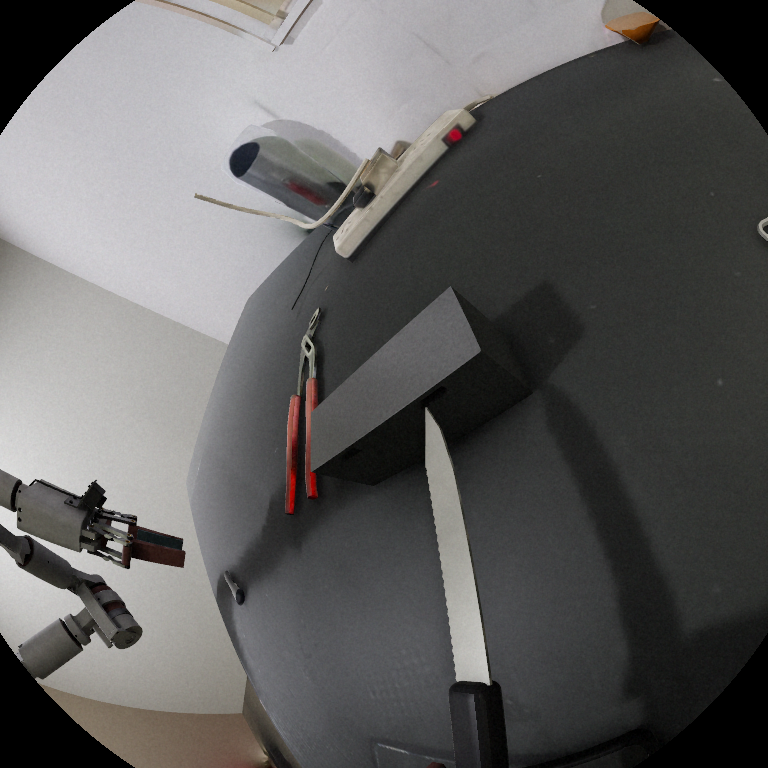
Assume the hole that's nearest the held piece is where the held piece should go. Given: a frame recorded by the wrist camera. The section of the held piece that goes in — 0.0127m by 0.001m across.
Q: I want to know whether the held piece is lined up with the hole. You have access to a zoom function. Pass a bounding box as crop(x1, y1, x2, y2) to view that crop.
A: crop(330, 360, 490, 520)
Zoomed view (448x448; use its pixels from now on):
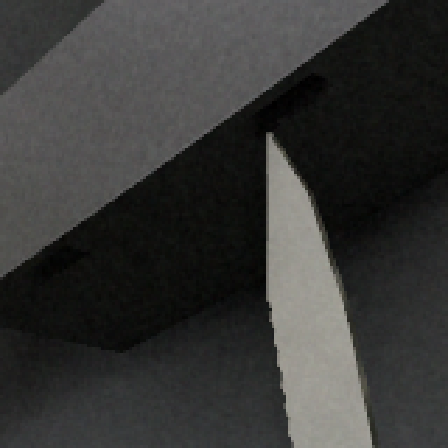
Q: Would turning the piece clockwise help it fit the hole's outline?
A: Yes.
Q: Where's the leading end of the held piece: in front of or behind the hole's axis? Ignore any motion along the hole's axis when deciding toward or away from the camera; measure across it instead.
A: In front
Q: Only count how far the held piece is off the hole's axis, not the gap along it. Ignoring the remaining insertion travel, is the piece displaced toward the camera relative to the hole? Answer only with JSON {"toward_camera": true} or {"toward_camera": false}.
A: {"toward_camera": true}
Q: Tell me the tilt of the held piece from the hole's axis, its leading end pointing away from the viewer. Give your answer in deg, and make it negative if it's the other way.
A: +4
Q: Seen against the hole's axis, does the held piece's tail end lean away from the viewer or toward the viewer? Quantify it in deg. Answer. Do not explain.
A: Toward, 4 degrees
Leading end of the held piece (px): [270, 132]
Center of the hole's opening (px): [283, 108]
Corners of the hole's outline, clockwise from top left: [231, 130], [313, 72], [337, 85], [256, 141]
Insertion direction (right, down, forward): [-0.12, -0.77, 0.63]
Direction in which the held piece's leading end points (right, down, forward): [-0.08, -0.74, 0.67]
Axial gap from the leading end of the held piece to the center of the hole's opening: 6.2 mm
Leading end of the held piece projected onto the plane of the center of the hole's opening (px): [262, 100]
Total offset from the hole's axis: 4.8 mm
